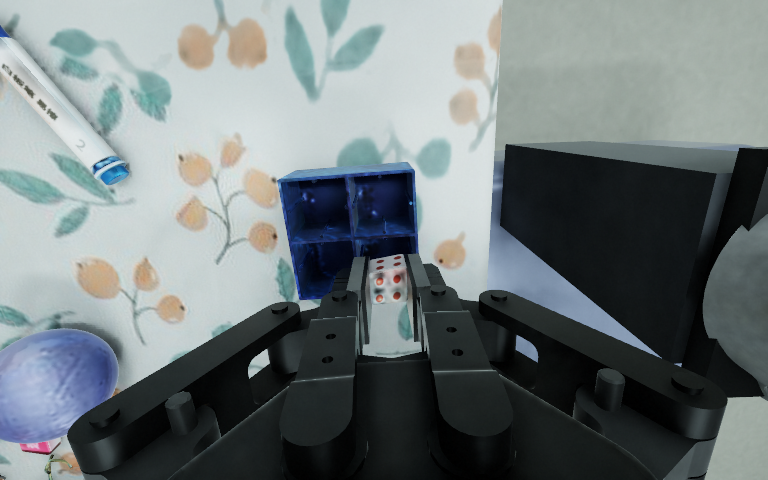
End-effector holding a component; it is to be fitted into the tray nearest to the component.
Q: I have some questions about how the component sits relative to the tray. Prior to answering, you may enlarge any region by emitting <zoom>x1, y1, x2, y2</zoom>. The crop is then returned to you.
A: <zoom>330, 190, 460, 320</zoom>
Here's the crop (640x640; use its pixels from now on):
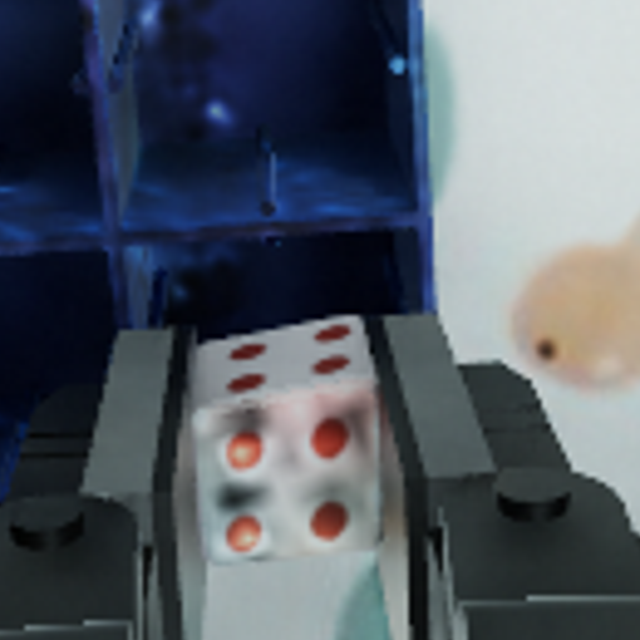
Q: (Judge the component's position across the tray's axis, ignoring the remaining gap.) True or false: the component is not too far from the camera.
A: True
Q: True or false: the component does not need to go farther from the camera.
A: False
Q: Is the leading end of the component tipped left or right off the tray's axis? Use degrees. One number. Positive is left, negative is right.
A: 0
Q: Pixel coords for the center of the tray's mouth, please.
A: (280, 374)
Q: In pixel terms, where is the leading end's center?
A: (284, 400)
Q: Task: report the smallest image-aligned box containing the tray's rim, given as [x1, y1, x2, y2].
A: [122, 225, 431, 514]
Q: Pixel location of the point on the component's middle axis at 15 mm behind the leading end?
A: (289, 470)
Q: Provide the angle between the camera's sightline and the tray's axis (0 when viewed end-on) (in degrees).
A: 22°
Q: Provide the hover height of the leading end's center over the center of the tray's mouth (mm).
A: 11.9 mm
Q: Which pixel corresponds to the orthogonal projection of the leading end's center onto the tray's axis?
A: (283, 422)
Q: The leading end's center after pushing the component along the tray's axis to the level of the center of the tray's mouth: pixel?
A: (281, 353)
